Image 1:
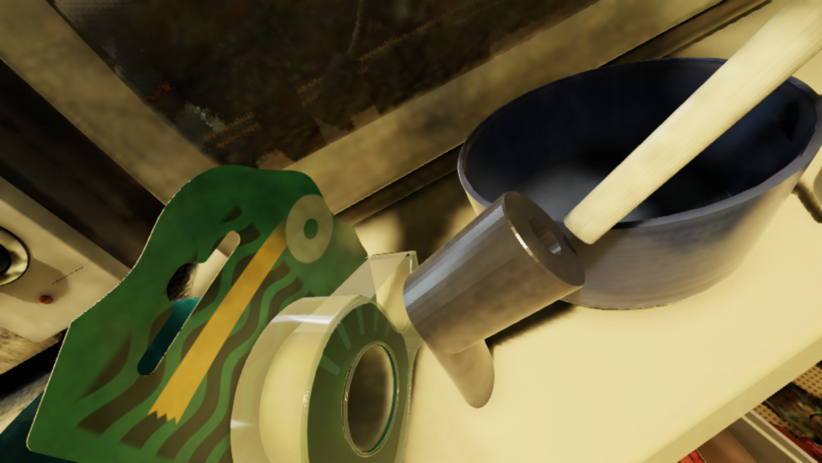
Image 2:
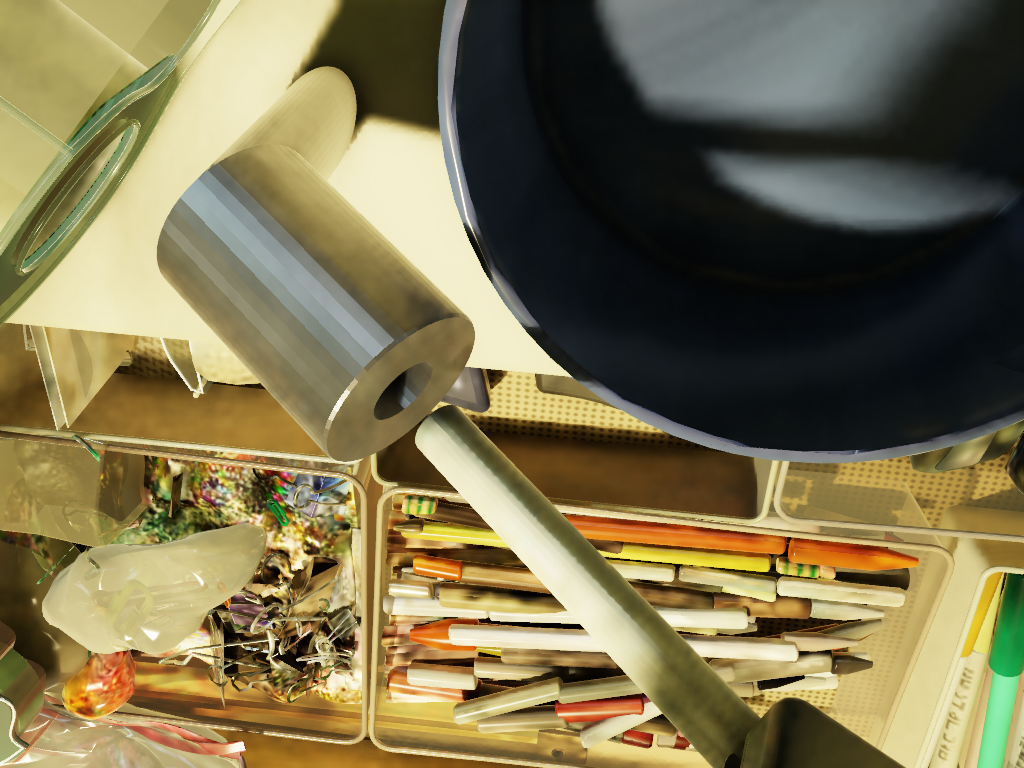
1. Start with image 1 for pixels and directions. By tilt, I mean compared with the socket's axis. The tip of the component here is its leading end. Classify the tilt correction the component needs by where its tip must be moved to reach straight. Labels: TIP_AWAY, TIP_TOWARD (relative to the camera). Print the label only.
TIP_TOWARD

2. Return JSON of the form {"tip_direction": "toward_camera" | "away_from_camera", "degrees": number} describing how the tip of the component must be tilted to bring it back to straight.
{"tip_direction": "toward_camera", "degrees": 2}

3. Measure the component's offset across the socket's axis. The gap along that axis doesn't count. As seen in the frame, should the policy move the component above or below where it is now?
Above

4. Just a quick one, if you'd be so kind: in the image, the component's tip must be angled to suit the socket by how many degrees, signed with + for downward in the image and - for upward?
-9°

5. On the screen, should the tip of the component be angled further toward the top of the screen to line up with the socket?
Yes

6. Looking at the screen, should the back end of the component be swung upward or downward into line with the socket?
downward
